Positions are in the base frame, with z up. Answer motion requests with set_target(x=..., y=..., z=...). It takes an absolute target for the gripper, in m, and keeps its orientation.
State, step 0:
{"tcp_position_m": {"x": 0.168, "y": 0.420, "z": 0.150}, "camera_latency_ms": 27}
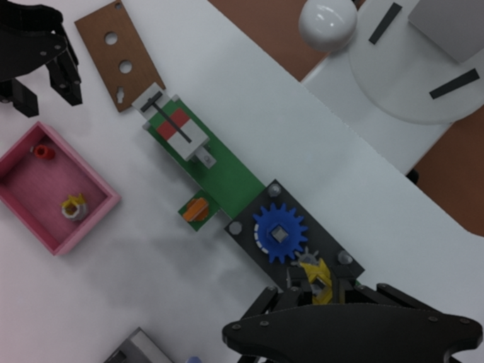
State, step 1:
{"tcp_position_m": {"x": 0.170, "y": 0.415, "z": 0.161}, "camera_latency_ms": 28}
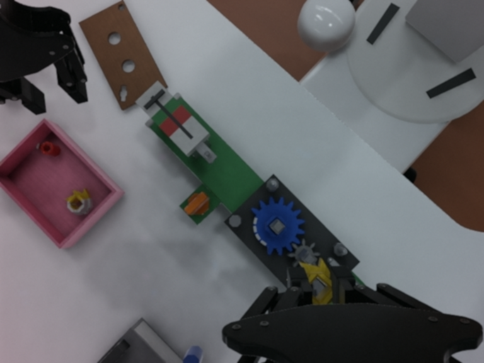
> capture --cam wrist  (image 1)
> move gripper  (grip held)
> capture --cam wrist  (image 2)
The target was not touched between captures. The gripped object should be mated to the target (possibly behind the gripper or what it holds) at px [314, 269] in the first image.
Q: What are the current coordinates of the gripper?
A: {"x": 0.170, "y": 0.415, "z": 0.161}
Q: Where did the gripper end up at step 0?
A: {"x": 0.168, "y": 0.420, "z": 0.150}
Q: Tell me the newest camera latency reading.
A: 28 ms
